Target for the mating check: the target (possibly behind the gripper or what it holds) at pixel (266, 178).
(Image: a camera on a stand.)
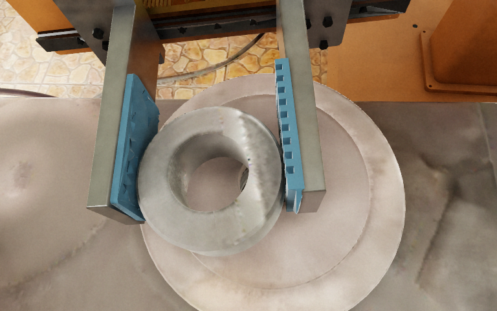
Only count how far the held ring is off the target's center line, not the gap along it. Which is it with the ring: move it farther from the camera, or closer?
Move it farther from the camera, 5.3 mm.

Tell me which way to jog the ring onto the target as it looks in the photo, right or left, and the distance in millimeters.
Right, 17.2 millimeters

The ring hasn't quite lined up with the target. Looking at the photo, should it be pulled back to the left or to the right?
It should be pulled back to the right.
